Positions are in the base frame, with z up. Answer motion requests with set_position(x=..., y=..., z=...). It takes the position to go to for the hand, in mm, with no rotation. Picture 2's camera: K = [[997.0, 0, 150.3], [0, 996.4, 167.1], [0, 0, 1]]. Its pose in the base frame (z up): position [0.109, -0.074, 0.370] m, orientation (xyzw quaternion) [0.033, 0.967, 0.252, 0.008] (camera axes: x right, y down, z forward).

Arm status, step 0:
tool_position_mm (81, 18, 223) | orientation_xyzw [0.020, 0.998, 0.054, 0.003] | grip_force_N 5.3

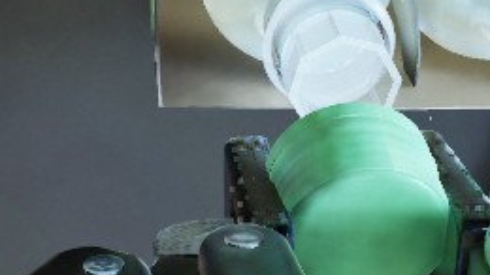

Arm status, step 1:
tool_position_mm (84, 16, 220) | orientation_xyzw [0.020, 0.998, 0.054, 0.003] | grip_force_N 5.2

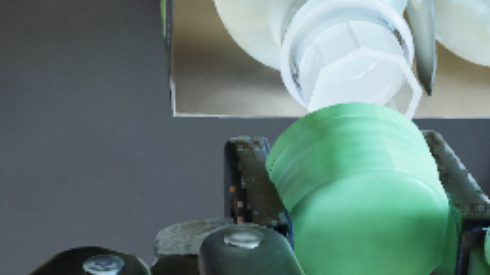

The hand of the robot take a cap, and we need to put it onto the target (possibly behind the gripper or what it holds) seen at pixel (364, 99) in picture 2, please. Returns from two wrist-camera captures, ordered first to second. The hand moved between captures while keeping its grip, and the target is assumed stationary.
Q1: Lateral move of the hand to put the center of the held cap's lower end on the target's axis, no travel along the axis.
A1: set_position(x=76, y=17, z=220)

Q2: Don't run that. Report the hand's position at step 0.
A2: (81, 18, 223)
